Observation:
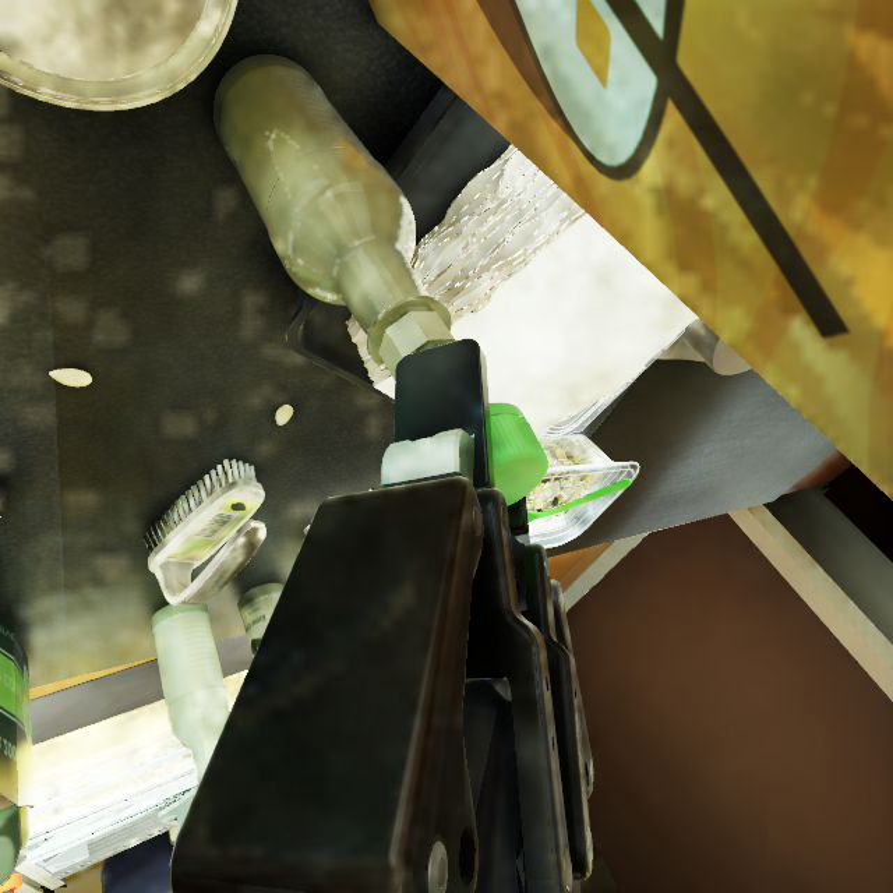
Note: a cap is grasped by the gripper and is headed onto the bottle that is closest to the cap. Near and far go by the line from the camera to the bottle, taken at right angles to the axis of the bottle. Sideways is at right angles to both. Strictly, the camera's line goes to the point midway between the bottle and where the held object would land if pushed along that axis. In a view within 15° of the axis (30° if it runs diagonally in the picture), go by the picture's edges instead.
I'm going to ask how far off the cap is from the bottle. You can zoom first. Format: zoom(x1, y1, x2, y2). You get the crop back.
zoom(380, 310, 620, 550)
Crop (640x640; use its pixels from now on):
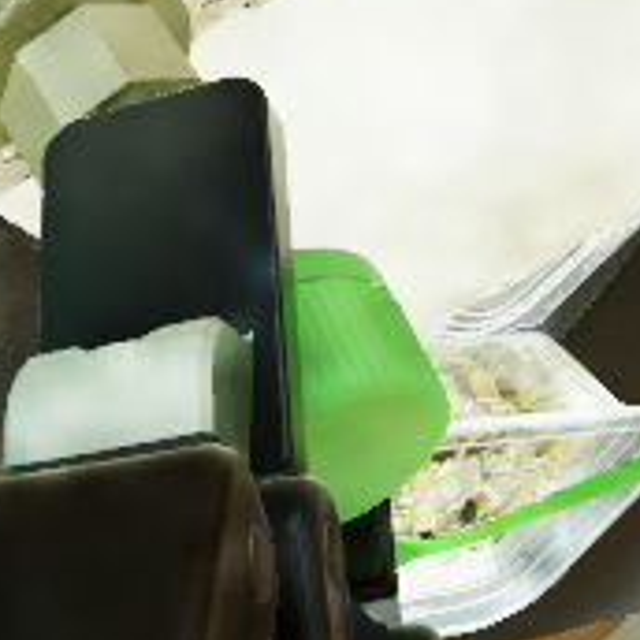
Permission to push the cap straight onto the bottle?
No. Swing the cap's back end 6° right, pivoting on its leading end. Shift the cap 0.9 mm towards the camera. Then guide it straight on.
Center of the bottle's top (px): (137, 155)
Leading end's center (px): (257, 338)
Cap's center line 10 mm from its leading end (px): (299, 423)
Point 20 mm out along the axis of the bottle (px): (224, 292)
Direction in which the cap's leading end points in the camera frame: [-0.35, -0.78, 0.51]
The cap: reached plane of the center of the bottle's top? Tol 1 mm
No
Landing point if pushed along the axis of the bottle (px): (142, 158)
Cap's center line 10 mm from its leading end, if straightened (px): (308, 417)
